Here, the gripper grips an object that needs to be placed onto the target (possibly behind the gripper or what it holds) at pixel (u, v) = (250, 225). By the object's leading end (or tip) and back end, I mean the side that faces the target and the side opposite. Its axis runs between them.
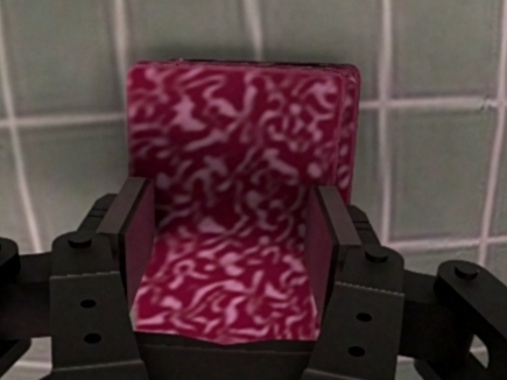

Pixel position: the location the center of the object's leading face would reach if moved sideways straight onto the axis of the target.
[250, 226]

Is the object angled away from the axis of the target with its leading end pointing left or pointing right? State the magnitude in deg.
right, 0.7°

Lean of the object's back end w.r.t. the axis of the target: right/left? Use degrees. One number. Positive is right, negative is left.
-0.7

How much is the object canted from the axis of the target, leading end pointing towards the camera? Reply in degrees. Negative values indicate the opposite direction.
1.0

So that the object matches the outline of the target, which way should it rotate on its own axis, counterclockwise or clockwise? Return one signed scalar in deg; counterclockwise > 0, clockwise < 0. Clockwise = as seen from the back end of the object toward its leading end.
1.2

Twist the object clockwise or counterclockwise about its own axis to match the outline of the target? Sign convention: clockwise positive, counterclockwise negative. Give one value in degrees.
-1.2

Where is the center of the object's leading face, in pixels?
[231, 216]

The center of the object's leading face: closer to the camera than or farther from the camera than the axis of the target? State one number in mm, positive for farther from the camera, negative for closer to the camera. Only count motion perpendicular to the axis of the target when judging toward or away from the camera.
-3.4

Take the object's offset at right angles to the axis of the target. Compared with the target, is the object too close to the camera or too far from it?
Too close

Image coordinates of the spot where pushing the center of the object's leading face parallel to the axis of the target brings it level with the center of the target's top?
[231, 214]

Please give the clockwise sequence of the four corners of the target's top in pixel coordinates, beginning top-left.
[147, 71], [361, 76], [330, 346], [157, 342]

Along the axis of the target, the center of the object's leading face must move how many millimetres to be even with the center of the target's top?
1.2 mm

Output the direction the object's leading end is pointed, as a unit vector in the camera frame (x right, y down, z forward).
[0.06, -0.39, 0.92]

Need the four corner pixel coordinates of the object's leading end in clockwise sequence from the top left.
[129, 59], [346, 69], [311, 341], [137, 332]
